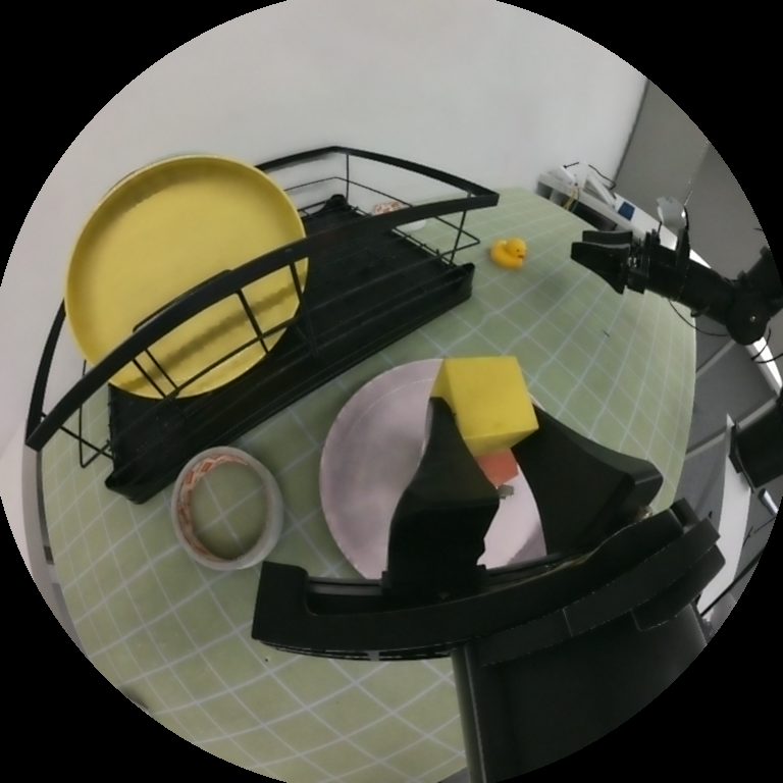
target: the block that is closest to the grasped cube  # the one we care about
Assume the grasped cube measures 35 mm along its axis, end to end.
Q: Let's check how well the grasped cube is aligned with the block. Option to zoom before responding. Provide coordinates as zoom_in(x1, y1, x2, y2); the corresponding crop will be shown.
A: zoom_in(390, 360, 570, 540)
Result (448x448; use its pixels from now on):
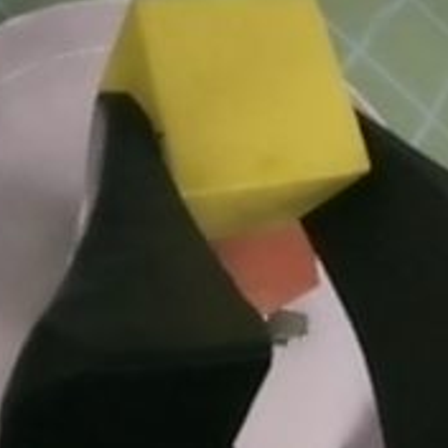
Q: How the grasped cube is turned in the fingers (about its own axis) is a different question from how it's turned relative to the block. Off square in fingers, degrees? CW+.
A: -5.8°
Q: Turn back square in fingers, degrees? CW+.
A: +5.8°
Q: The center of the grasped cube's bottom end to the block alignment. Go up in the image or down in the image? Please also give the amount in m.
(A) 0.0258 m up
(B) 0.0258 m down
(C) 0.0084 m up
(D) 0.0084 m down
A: D
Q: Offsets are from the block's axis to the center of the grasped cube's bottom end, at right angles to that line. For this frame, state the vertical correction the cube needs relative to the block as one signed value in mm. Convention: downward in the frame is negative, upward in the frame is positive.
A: -8.4 mm
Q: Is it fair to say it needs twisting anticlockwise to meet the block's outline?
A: No
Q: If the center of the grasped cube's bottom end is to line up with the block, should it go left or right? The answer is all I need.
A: Right
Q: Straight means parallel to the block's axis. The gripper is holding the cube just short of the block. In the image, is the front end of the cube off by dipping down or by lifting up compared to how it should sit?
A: up
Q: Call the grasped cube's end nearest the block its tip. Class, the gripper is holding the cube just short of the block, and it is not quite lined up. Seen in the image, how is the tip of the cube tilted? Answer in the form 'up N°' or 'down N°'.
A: up 3.3°
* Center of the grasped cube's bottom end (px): [191, 158]
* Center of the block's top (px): [236, 213]
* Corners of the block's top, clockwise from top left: [147, 140], [295, 137], [323, 286], [165, 300]
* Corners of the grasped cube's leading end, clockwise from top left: [95, 89], [247, 76], [286, 228], [123, 252]
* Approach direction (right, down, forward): [-0.04, 0.50, 0.86]
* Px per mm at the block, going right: 4.3
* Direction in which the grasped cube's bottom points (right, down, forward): [-0.05, 0.45, 0.89]
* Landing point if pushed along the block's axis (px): [177, 178]
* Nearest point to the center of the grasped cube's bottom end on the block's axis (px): [254, 196]
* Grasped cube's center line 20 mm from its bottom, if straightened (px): [223, 112]
